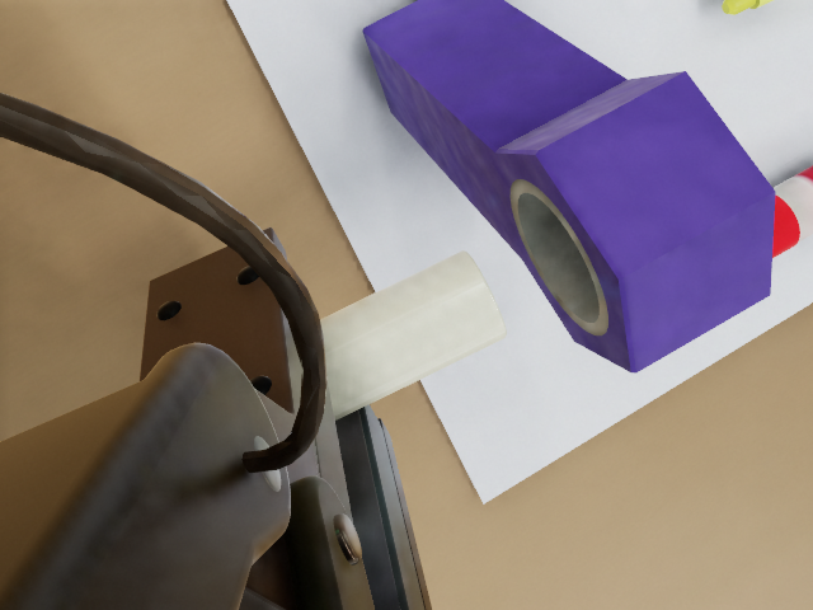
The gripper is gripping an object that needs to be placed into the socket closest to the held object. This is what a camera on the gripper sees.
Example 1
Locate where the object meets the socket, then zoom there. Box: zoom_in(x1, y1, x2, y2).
zoom_in(210, 80, 660, 530)
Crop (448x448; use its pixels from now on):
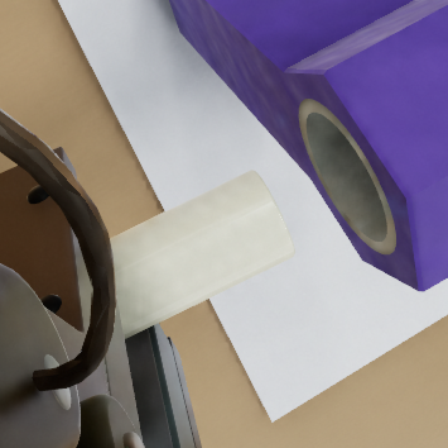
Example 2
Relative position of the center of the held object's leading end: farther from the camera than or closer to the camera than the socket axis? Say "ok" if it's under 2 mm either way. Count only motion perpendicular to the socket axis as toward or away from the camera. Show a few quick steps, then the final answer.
Leading end at (273, 212), socket at (344, 177)
Gap along the axis ≈ 8.6 mm
Pushed straight in, it lands at (320, 186)
Its miss has a component of 25.7 px farther from the camera
Scale that way ≈ 1.82 px/mm
Offset = 25.7 / 1.82 = 14.1 mm
=> Farther
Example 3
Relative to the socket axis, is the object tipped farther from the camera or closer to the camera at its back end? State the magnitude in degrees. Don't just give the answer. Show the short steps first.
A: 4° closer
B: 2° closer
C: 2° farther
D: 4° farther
If it were straight, the object would be seen about 79° from end-on
It's seen about 83° from end-on
Its back end leans 83 - 79 = 4° farther from the camera, so its leading end points closer to the camera
=> D
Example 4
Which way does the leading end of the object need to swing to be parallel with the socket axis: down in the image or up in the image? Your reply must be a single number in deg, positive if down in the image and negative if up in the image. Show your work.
Leading end at (273, 212)
20 mm back along its center line: (159, 268)
If it were straight, that would be at (163, 274)
The difference has a component of 6.9 px up in the image
At about 6.42 px/mm, that's 6.9 / 6.42 = 1.1 mm
Its back end leans asin(1.1 / 20) = 3° that way, so its leading end points down in the image
=> -3
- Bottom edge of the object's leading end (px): (295, 255)
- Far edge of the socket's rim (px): (327, 187)
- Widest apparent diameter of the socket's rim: 147 px
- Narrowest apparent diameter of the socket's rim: 42 px
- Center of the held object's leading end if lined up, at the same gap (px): (293, 206)
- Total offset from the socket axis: 14.2 mm
